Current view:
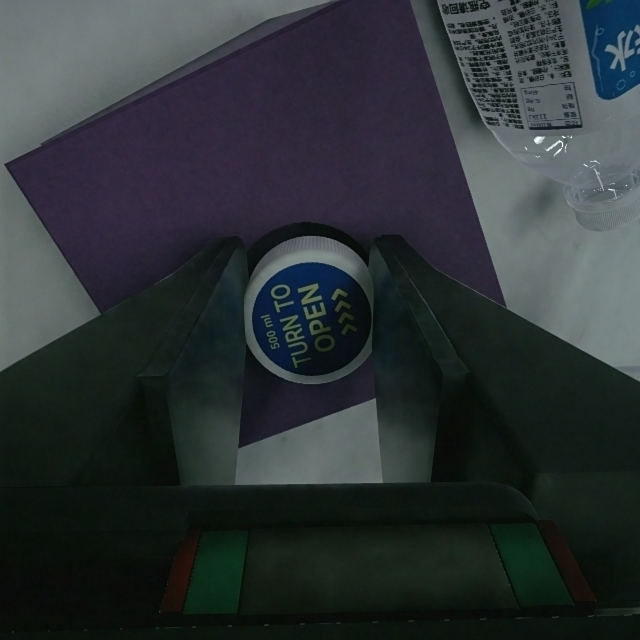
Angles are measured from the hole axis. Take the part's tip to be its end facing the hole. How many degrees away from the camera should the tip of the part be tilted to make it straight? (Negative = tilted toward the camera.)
-6°
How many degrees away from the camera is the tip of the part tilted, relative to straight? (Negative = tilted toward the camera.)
6°
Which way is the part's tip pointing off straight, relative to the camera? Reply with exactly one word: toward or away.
away
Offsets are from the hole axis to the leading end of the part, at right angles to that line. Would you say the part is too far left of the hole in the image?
No
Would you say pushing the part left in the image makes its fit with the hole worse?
No
